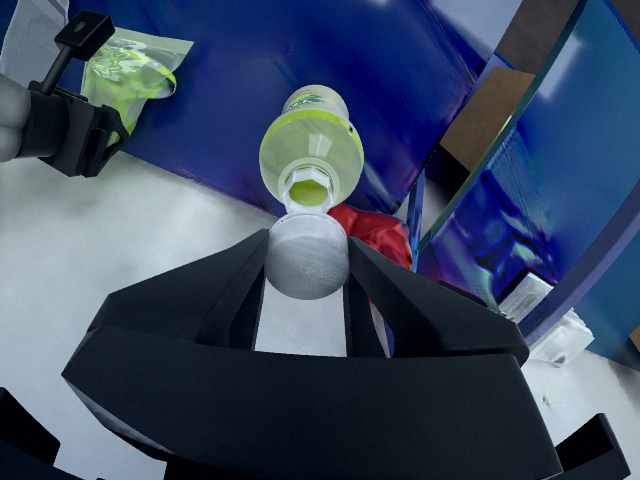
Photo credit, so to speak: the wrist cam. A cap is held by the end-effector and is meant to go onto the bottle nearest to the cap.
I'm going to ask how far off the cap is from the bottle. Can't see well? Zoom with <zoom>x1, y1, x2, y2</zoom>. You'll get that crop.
<zoom>220, 150, 380, 310</zoom>
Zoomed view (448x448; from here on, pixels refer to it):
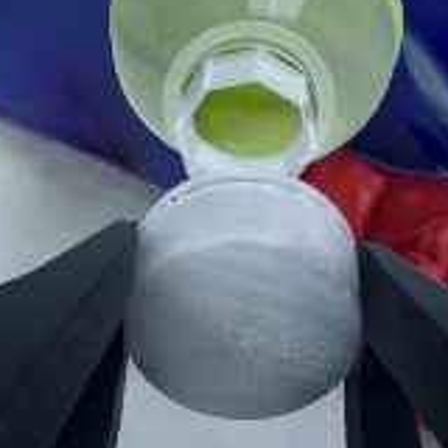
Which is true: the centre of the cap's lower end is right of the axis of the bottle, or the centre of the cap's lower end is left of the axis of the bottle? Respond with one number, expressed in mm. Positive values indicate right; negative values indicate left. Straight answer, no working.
0.6
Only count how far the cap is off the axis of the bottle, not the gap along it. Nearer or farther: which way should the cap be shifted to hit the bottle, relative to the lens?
Nearer
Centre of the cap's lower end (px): (245,264)
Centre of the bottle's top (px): (246,139)
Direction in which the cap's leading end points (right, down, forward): [0.00, -0.56, 0.83]
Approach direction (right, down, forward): [-0.01, -0.56, 0.83]
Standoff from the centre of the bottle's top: 34.3 mm
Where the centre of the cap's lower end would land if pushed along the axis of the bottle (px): (249,151)
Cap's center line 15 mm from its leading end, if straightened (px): (242,332)
